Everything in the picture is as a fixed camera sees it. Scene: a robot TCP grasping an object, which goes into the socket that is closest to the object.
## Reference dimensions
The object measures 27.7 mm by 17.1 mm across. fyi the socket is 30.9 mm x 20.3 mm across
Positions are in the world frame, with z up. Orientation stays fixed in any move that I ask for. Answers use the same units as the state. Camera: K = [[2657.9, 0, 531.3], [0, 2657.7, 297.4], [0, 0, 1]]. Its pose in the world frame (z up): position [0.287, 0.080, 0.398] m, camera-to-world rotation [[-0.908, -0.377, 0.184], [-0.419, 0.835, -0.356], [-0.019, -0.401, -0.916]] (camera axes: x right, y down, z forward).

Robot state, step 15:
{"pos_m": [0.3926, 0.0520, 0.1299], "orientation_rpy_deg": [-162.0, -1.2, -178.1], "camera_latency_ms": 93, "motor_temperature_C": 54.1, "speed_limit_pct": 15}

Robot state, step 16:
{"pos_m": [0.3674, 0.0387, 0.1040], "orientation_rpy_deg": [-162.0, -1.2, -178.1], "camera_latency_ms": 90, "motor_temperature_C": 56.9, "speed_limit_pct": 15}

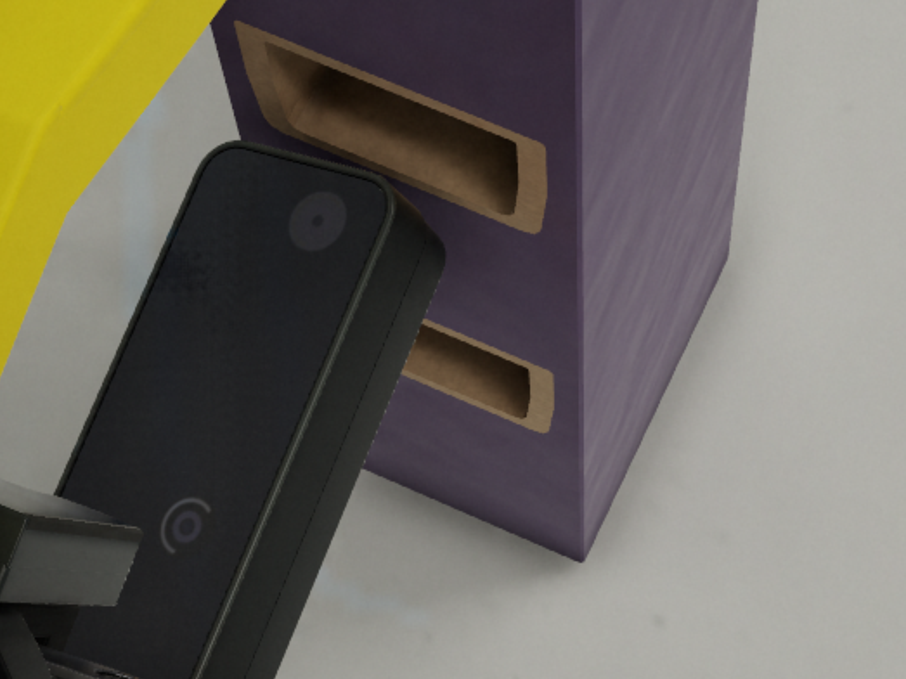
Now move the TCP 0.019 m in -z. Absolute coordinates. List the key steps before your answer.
Now at [0.3674, 0.0387, 0.1040]
Move by [0.0000, 0.0000, -0.0190]
x: 0.3674 + 0.0000 = 0.3674
y: 0.0387 + 0.0000 = 0.0387
z: 0.1040 - 0.0190 = 0.0850
Answer: [0.3674, 0.0387, 0.0850]
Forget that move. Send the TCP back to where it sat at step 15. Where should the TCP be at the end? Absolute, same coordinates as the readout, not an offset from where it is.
[0.3926, 0.0520, 0.1299]
